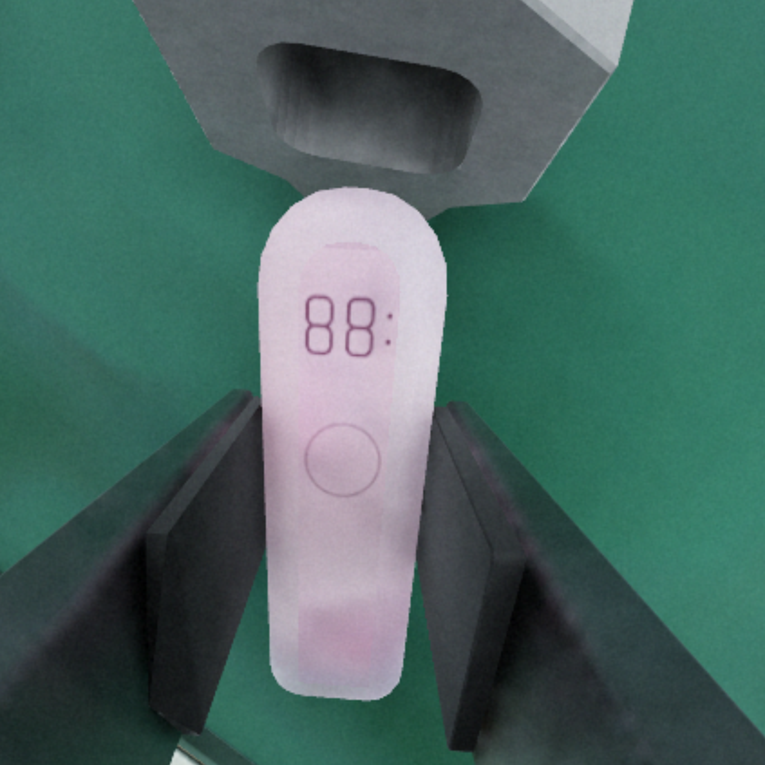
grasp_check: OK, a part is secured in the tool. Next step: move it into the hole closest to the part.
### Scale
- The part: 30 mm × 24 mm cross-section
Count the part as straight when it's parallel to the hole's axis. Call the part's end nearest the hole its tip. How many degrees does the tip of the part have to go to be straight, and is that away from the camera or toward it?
12.8°, away from the camera

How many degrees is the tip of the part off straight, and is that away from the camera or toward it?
12.8°, toward the camera

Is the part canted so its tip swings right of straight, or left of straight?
Left

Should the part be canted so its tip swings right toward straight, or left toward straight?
Right
